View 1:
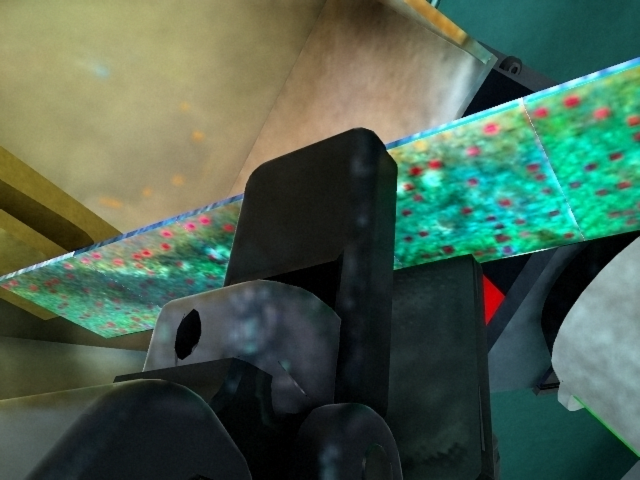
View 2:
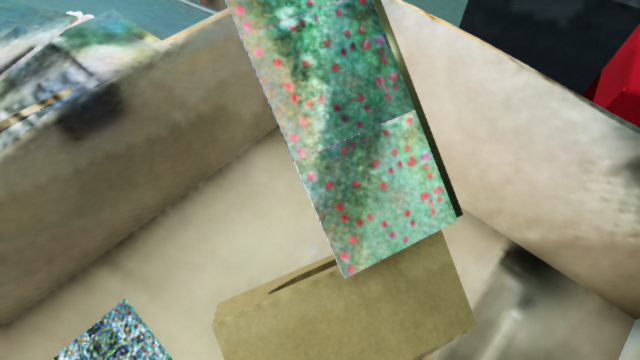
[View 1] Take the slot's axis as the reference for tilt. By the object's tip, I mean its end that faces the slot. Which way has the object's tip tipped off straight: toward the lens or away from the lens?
Away from the lens, by 6°.

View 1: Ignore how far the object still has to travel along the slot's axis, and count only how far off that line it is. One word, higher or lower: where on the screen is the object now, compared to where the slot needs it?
lower

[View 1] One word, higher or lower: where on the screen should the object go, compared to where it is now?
higher

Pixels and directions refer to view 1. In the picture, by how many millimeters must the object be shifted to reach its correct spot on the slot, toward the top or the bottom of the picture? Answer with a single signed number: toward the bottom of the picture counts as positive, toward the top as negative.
-24 mm
